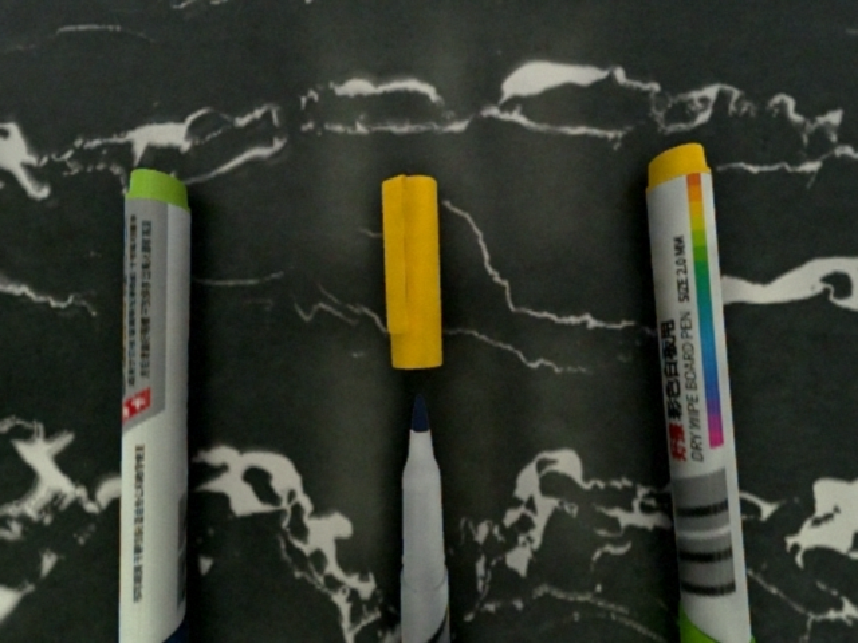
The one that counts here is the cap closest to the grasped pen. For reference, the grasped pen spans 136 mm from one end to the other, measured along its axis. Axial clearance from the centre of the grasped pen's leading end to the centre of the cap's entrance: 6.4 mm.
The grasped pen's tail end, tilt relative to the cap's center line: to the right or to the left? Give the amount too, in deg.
left, 0.8 degrees

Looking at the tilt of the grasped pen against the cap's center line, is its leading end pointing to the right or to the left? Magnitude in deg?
right, 0.8 degrees

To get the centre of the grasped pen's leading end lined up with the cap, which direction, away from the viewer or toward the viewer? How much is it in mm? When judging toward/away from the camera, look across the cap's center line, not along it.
Hard to tell from this view: probably between 3 mm toward and 8 mm away. A closer look or another angle would help.
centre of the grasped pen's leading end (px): [419, 394]
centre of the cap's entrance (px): [417, 365]
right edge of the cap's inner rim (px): [438, 364]
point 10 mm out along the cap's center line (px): [419, 411]
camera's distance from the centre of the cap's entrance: 5.9 cm
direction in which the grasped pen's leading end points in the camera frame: [-0.03, -1.00, 0.05]
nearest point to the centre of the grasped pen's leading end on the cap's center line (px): [418, 394]
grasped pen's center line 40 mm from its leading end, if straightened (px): [427, 584]
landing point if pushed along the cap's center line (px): [418, 365]
